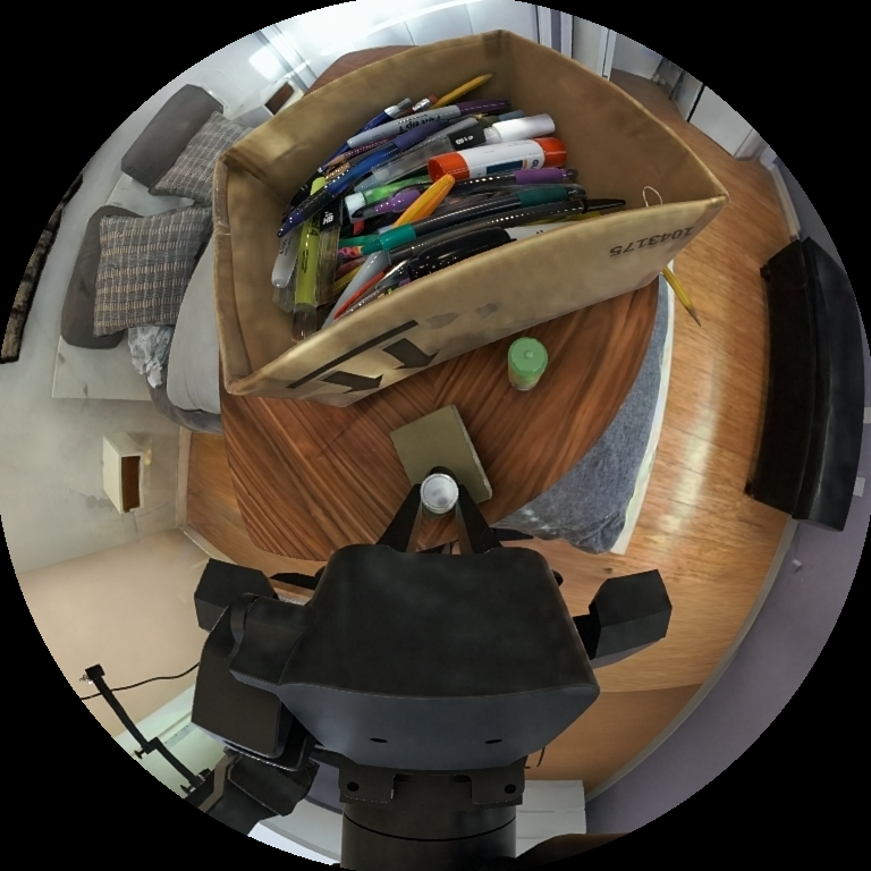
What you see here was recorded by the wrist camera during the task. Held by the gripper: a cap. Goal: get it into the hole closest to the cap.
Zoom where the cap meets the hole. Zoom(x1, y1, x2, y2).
zoom(380, 430, 500, 550)
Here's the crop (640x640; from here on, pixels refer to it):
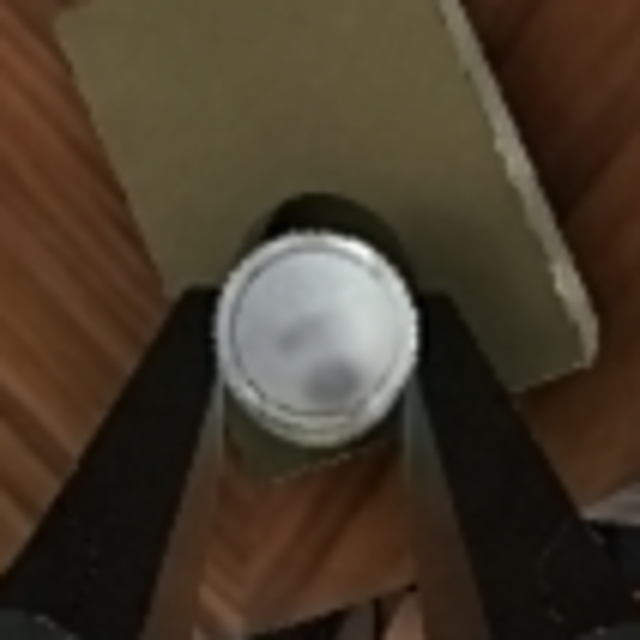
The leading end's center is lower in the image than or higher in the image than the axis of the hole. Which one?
lower
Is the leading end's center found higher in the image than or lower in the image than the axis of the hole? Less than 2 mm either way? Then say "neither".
lower
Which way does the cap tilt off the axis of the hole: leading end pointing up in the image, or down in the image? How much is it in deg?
20.3° down
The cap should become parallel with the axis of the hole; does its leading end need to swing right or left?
right
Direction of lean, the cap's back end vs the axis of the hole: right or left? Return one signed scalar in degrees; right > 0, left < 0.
+11.6
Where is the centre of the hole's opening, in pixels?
(321, 288)
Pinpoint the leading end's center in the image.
(316, 358)
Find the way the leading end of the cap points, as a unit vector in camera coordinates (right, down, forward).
[0.00, 0.30, 0.95]
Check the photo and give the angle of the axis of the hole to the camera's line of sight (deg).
16.3
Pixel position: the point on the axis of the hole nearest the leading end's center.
(311, 298)
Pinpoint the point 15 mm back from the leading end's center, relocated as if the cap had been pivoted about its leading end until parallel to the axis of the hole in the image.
(285, 395)
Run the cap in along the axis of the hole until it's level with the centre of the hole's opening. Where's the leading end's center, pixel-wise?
(326, 346)
